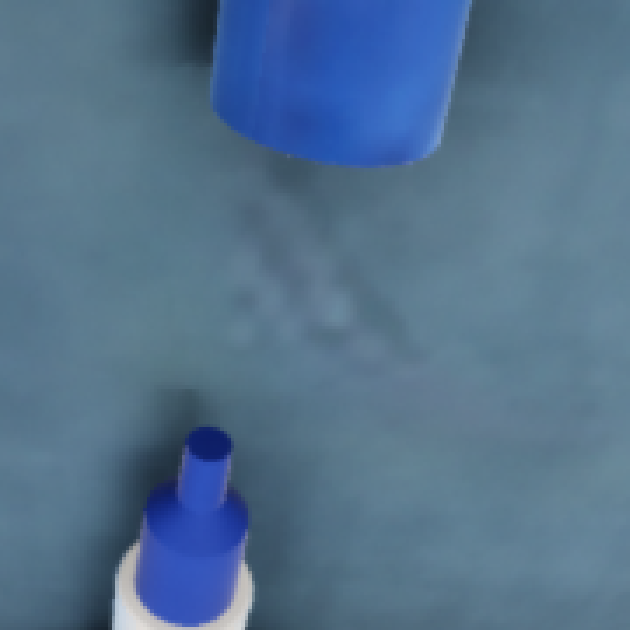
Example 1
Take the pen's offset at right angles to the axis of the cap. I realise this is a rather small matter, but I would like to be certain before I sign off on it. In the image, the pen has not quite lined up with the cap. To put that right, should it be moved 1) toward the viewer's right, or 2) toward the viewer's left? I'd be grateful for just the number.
1
